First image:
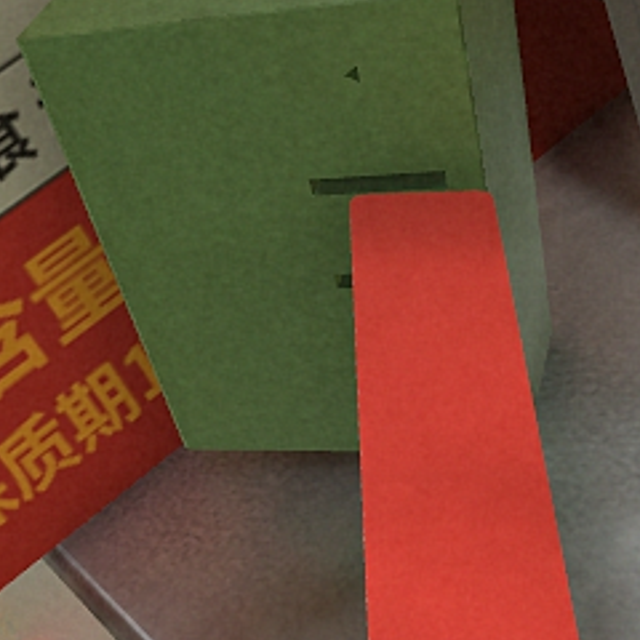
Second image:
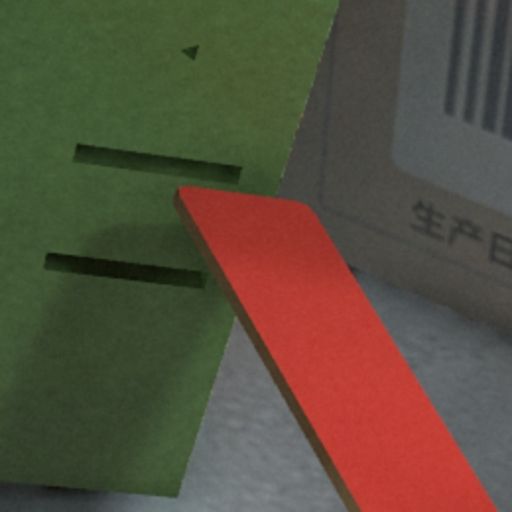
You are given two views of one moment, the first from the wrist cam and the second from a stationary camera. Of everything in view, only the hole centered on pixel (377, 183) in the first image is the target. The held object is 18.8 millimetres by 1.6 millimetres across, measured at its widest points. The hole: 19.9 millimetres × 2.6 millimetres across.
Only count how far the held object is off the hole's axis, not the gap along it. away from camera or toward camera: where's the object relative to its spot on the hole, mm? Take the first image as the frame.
toward camera, 5.8 mm
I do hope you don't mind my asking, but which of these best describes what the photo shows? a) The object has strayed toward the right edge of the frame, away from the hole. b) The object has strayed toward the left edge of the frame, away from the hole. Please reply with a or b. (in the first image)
a
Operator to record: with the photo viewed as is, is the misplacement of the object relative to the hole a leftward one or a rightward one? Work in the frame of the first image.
Rightward
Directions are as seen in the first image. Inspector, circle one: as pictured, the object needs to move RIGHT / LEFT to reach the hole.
Left
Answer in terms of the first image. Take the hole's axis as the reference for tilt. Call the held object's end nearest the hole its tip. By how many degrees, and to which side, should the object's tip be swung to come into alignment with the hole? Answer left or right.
14 degrees, right
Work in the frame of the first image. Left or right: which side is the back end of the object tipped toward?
Right
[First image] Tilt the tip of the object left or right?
Right
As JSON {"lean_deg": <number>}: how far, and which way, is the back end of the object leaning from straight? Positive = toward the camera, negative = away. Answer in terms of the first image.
{"lean_deg": 6}
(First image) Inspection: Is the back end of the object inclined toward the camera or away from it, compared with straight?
The back end is inclined 6° toward the camera.
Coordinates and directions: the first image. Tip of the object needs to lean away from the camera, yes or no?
No
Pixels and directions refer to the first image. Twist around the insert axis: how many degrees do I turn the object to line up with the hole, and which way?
11°, counterclockwise
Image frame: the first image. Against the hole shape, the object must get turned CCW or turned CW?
CCW
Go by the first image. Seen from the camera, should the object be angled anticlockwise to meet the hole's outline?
Yes
